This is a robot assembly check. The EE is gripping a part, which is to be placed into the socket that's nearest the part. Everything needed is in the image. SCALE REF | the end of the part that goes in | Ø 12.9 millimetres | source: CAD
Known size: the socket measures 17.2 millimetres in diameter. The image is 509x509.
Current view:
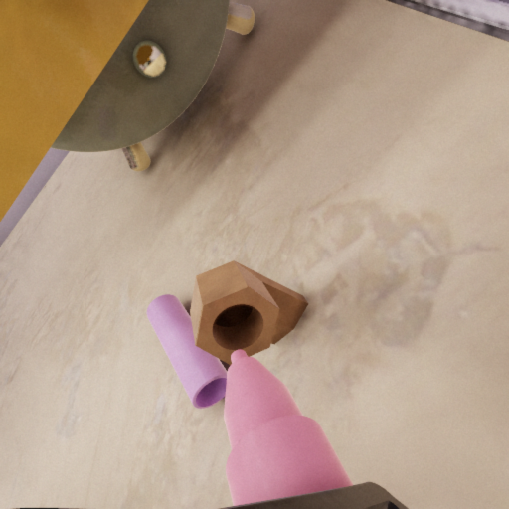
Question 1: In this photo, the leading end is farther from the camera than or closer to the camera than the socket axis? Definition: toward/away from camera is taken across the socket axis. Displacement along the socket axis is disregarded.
closer
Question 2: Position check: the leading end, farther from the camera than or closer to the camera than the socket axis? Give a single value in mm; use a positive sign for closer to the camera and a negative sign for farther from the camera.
3.9
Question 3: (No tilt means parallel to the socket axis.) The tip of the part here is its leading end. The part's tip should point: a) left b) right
b
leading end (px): (237, 353)
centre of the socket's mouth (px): (238, 327)
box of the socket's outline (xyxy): [212, 304, 263, 349]
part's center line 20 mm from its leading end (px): (259, 410)
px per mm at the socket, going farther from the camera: 2.5
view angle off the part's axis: 41 degrees
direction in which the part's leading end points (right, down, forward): [-0.29, -0.36, 0.89]
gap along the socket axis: 16.7 mm
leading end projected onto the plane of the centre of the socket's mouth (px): (226, 321)
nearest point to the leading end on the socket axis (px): (251, 360)
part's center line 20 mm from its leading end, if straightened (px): (256, 410)
